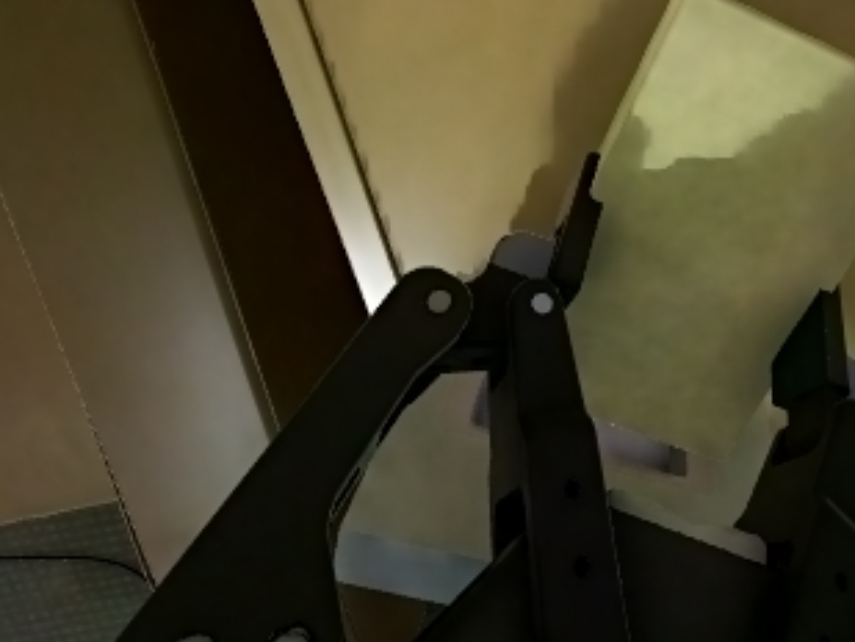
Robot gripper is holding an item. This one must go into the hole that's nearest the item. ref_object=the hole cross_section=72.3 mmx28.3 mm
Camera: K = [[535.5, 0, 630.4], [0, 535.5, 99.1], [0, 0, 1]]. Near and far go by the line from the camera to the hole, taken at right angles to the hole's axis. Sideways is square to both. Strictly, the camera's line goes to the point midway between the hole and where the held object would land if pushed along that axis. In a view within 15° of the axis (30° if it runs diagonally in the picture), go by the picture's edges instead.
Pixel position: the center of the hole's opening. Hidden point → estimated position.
(585, 408)
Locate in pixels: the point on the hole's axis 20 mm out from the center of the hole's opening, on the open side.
(603, 372)
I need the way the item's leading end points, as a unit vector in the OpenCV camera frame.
[-0.42, 0.88, 0.24]
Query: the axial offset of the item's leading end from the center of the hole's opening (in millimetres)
30.9
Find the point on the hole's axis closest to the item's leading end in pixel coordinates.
(613, 350)
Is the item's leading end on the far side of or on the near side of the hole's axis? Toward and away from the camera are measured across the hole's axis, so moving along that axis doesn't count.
near side
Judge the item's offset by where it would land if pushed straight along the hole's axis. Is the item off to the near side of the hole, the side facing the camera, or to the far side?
near
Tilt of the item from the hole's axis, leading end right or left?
left
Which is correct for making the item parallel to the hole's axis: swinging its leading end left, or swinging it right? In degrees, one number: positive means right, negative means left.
2
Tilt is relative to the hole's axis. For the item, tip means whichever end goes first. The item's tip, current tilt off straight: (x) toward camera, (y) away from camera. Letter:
x
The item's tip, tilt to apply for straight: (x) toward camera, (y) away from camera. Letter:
y
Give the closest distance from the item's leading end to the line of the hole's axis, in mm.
14.6
